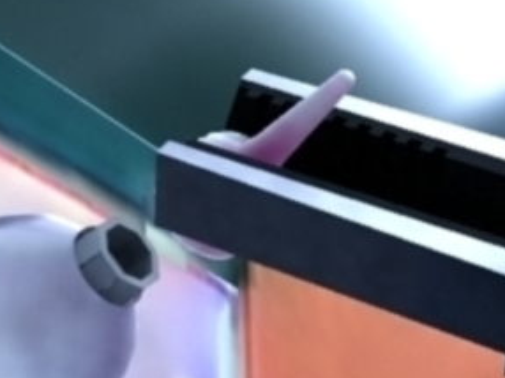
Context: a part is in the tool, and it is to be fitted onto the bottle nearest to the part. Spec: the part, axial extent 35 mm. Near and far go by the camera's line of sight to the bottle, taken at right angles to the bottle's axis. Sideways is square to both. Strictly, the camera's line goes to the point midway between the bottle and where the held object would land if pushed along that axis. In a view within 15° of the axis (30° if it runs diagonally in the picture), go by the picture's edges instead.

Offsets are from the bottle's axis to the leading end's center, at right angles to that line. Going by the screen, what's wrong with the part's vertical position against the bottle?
It's low
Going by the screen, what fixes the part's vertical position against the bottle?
Bring it higher
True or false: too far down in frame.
True
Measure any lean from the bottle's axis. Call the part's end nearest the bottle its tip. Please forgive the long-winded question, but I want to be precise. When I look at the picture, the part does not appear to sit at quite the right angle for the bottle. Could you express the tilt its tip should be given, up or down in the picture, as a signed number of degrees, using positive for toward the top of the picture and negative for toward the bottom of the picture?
+7°
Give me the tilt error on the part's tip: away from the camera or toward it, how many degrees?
Away from the camera, 2°
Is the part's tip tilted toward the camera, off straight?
No.
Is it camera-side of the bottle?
No.
